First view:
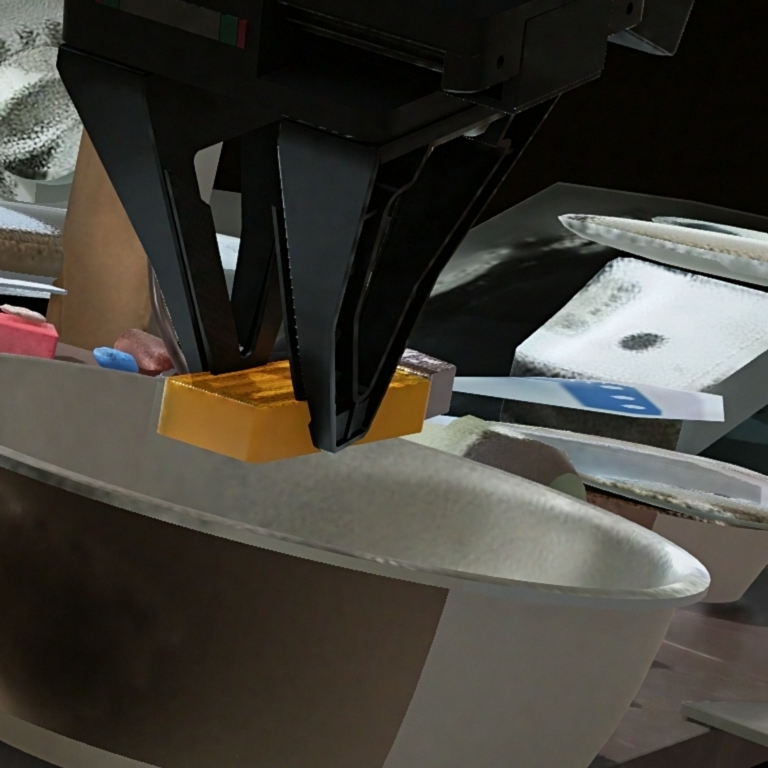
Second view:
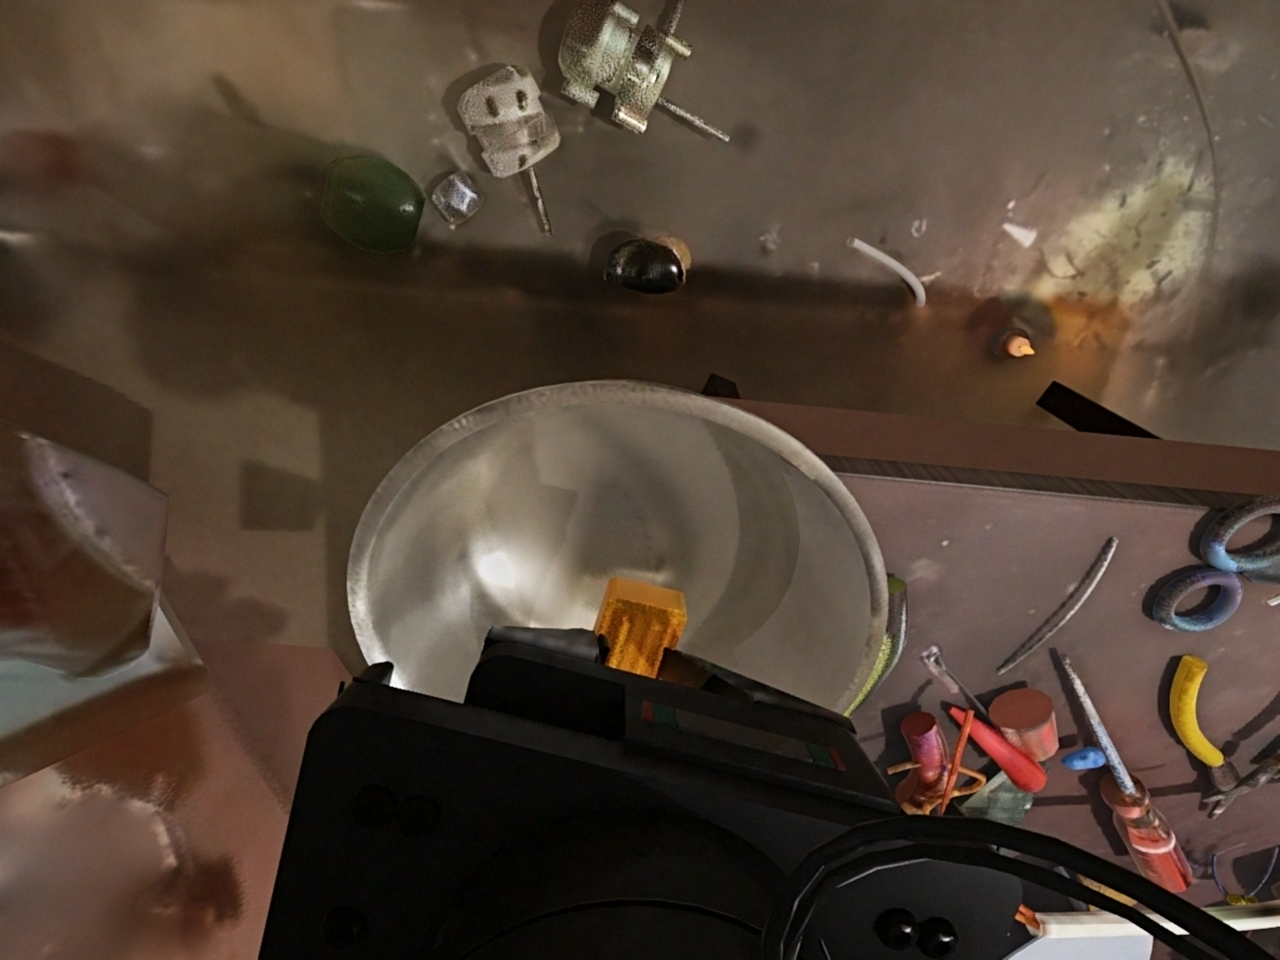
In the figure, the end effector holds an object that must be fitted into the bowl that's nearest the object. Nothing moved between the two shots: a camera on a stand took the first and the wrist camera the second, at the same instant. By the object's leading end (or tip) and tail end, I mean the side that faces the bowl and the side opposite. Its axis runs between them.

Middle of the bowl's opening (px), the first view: [285, 467]
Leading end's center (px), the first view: [321, 426]
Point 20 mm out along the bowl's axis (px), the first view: [309, 368]
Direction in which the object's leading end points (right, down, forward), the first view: [-0.17, 0.96, 0.20]
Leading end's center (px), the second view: [611, 688]
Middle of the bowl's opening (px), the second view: [615, 635]
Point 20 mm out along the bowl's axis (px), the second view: [611, 683]
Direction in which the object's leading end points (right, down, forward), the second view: [-0.02, -0.38, 0.92]
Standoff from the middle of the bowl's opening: 7 mm
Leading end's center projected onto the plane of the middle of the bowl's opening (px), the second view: [612, 671]
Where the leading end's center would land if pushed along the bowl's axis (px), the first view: [313, 462]
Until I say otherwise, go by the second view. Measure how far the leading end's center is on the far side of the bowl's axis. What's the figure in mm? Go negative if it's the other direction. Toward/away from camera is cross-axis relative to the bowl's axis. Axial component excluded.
16
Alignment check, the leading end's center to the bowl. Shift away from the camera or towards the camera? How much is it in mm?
Towards, 16 mm
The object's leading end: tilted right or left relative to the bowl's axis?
Left
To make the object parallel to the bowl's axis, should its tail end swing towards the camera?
No
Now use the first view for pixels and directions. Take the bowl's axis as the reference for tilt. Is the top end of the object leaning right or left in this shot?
Left.
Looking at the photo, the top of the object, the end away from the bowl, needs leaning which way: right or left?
right
